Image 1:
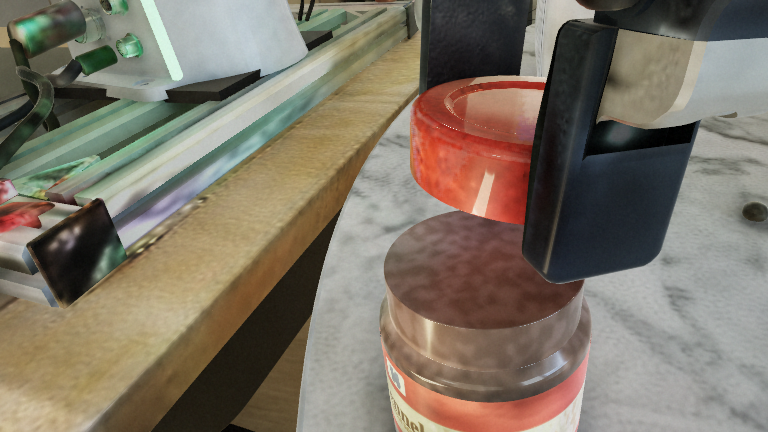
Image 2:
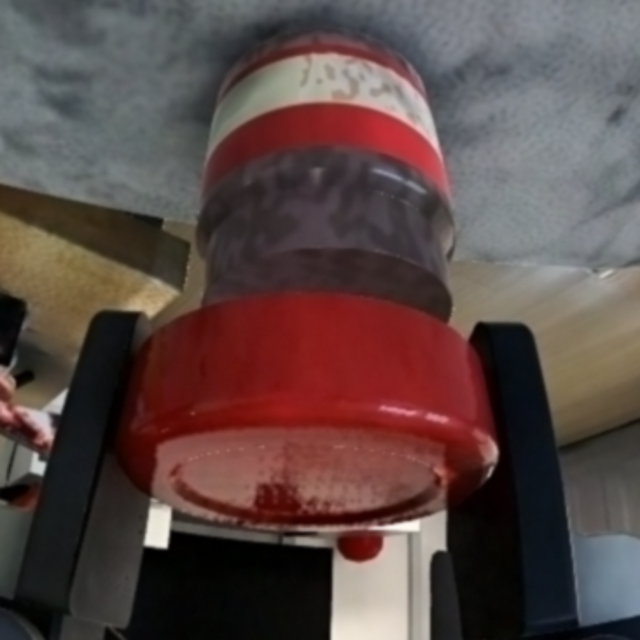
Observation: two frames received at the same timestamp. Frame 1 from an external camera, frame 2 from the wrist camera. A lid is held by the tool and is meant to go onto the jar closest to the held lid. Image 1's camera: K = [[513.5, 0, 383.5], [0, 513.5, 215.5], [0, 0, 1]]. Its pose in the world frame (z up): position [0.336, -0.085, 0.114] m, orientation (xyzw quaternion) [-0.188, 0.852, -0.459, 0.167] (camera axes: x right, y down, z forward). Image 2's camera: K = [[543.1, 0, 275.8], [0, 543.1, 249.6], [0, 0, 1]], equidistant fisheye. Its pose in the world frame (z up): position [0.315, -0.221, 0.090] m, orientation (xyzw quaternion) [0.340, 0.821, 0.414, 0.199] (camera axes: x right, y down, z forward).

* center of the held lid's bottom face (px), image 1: (522, 169)
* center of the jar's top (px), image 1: (480, 259)
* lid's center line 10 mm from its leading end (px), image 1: (529, 119)
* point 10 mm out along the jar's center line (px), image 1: (480, 217)
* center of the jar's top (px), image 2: (326, 321)
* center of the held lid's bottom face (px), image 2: (307, 396)
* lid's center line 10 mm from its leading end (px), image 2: (305, 471)
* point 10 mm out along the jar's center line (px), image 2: (326, 380)
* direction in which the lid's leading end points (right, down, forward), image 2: [0.05, -0.74, 0.67]
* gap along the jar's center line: 16.4 mm
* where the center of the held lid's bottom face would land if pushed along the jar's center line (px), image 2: (309, 286)
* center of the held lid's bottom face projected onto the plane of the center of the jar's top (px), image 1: (520, 238)
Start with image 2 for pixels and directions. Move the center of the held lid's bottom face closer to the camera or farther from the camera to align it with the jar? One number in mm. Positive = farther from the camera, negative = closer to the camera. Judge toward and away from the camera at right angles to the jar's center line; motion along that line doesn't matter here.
10.6
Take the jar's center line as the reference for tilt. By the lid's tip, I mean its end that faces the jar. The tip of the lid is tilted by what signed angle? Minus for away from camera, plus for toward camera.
-7°
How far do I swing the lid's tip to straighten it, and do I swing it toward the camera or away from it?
7°, toward the camera
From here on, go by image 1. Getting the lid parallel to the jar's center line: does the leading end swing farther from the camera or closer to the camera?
farther
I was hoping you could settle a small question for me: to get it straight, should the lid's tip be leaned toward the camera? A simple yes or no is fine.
No
